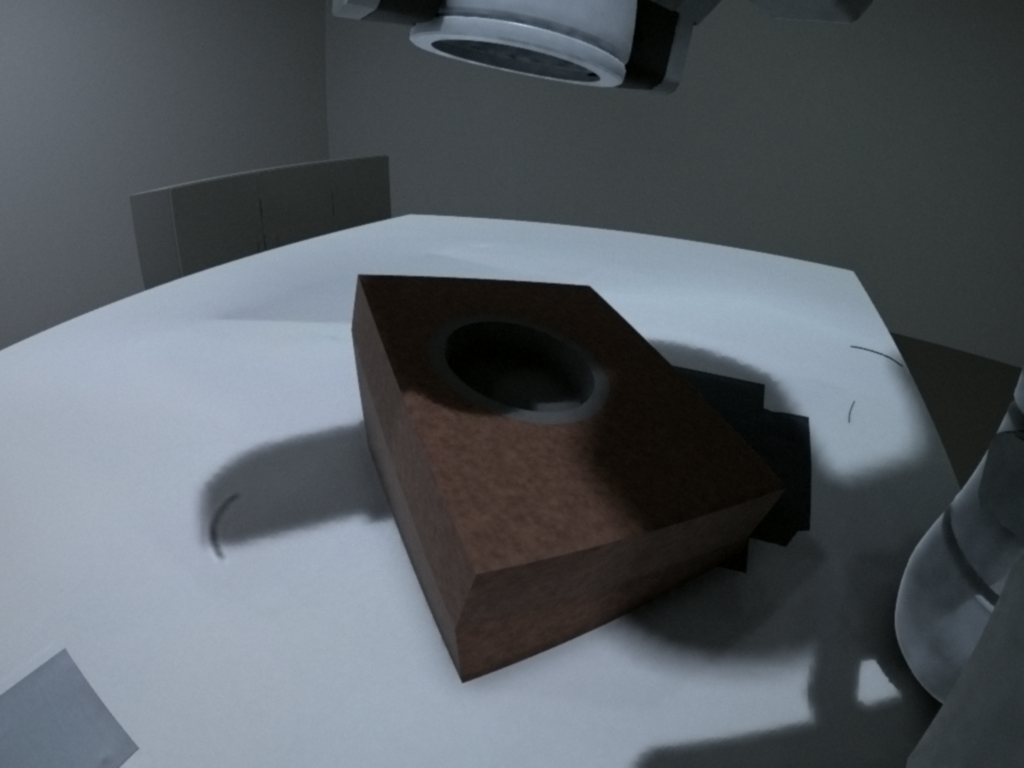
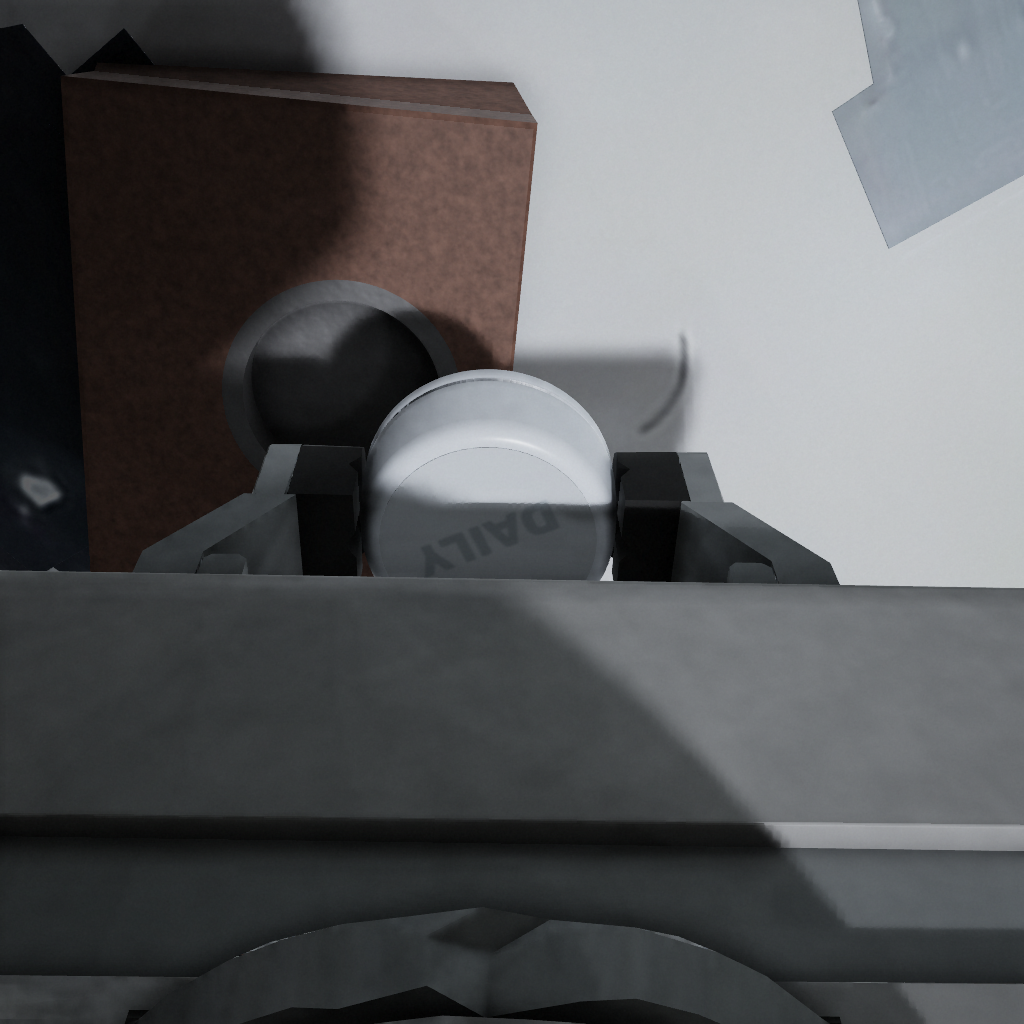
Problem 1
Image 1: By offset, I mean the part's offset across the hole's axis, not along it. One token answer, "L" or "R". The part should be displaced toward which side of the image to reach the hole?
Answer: R
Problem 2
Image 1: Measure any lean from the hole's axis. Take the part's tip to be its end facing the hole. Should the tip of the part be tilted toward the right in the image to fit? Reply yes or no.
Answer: no
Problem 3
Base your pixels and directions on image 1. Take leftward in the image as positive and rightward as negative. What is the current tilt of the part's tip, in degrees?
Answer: -3°
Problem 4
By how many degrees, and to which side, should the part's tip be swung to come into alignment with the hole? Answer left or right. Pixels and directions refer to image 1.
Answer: 3 degrees, left
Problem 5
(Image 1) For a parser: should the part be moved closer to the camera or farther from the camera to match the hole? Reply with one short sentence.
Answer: It should be moved farther from the camera.
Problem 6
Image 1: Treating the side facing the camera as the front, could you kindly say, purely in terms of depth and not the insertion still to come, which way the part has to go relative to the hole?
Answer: Toward the back
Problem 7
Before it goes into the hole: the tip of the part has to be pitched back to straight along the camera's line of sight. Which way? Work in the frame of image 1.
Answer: Away from the lens
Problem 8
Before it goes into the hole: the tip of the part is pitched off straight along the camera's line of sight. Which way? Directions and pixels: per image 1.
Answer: Toward the lens
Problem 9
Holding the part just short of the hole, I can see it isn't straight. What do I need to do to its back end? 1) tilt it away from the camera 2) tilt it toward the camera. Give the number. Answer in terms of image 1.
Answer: 2
